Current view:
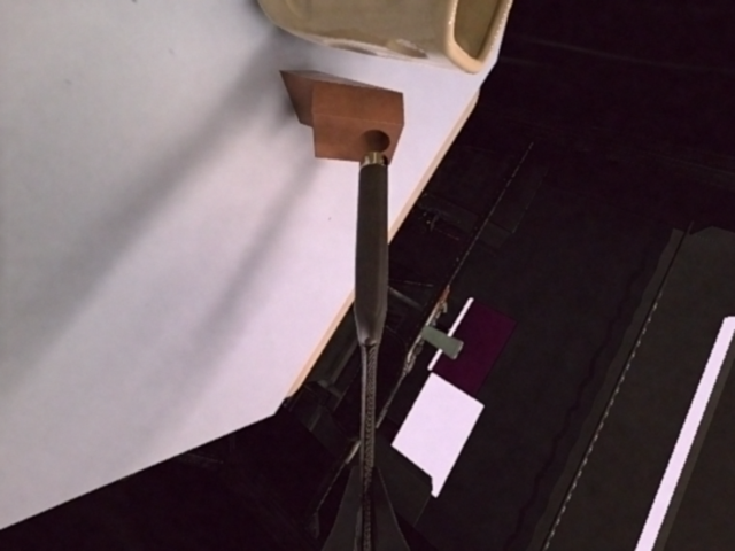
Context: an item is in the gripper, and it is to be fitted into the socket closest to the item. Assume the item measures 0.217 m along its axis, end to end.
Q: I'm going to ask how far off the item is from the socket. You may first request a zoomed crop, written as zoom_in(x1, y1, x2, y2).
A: zoom_in(230, 100, 420, 290)
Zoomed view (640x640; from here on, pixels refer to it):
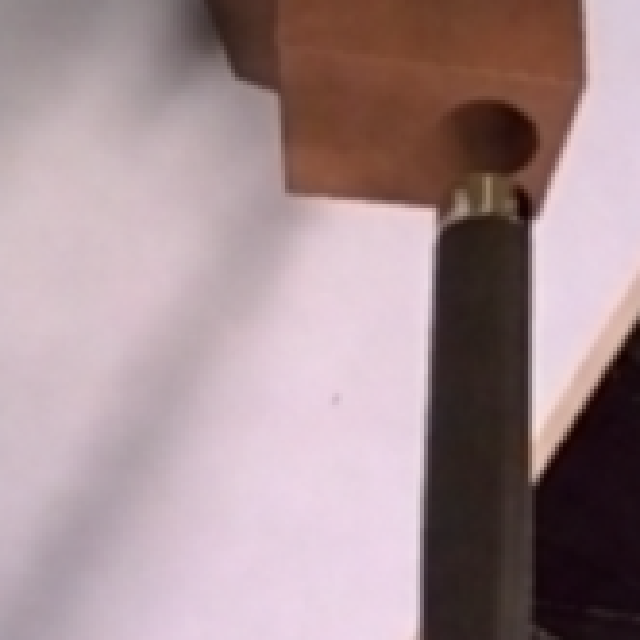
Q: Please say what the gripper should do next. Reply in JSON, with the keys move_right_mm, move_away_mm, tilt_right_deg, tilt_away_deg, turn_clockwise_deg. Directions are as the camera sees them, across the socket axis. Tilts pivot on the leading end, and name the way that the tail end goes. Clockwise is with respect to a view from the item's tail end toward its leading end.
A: {"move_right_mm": 0.2, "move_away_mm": -0.1, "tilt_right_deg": 0, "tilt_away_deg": -2, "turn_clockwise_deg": 0}
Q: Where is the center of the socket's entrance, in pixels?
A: (485, 142)
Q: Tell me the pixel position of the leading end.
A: (484, 201)
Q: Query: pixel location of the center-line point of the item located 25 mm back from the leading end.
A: (485, 320)
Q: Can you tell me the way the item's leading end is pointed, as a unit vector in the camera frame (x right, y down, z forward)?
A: [0.00, -0.98, 0.21]
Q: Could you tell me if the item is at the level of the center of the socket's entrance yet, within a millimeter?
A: No
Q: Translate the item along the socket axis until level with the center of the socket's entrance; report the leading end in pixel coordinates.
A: (484, 143)
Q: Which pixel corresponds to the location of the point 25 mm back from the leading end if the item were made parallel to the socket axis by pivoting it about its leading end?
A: (485, 317)
